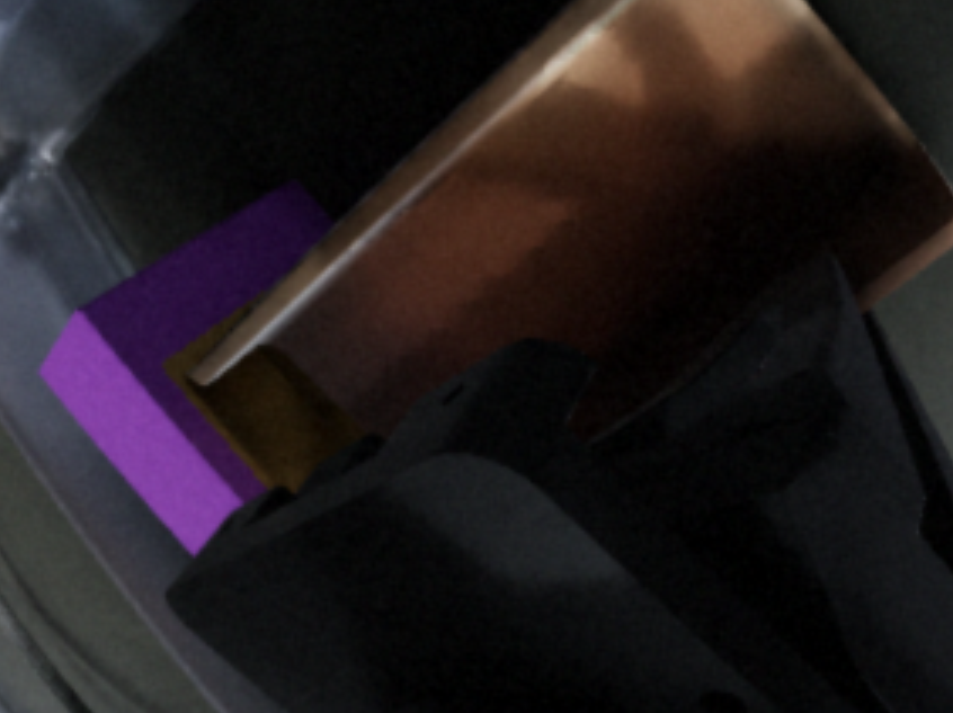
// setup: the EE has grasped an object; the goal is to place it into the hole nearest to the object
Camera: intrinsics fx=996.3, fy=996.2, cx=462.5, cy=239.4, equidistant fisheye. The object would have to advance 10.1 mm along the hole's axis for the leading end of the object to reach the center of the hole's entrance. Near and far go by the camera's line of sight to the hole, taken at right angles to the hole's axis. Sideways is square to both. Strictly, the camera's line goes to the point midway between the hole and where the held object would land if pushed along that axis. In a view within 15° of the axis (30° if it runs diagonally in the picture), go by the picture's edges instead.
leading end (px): (337, 449)
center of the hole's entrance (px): (330, 457)
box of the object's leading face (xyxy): [187, 304, 465, 600]
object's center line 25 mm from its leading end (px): (415, 388)
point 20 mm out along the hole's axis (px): (378, 420)
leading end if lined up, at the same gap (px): (353, 439)
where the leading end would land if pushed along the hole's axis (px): (314, 467)
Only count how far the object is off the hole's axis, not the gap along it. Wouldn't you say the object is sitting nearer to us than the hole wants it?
Yes
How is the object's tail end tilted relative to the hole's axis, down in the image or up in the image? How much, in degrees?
0°
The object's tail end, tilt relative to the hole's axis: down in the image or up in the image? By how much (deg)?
0°
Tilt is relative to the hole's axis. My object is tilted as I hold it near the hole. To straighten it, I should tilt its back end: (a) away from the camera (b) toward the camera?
b
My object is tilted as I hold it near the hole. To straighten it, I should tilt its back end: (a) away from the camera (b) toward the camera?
b
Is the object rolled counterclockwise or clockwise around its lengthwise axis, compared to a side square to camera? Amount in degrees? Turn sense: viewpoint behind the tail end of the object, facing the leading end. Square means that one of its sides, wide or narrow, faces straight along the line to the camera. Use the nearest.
13° counterclockwise
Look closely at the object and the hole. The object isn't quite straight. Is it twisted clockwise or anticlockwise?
anticlockwise
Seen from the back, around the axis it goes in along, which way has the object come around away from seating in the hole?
Counterclockwise
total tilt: 12°
